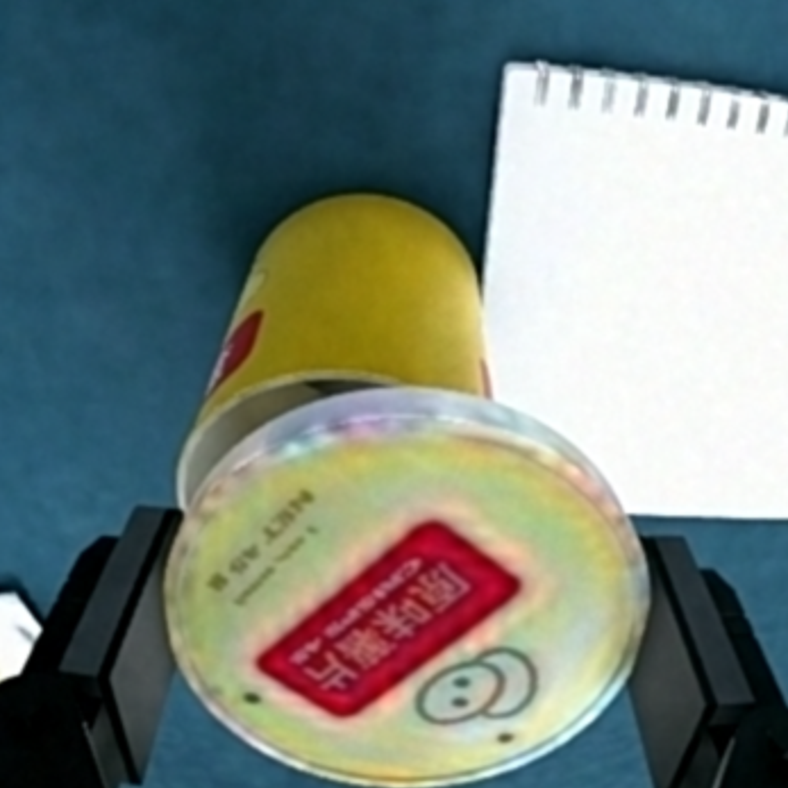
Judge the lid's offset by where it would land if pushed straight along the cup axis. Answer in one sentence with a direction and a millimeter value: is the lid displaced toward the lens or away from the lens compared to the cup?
It is displaced 16.9 mm toward the lens.

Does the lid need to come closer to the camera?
No.

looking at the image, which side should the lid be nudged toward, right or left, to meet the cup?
left

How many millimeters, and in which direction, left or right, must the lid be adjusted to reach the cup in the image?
11.7 mm, left

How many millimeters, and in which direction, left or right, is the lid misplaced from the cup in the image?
11.7 mm, right

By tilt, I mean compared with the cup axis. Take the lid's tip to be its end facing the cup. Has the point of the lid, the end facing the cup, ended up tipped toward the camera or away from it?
Away from it

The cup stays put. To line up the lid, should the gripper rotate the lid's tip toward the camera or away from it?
Rotate the tip 12° toward the camera.

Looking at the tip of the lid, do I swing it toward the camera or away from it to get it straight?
Toward
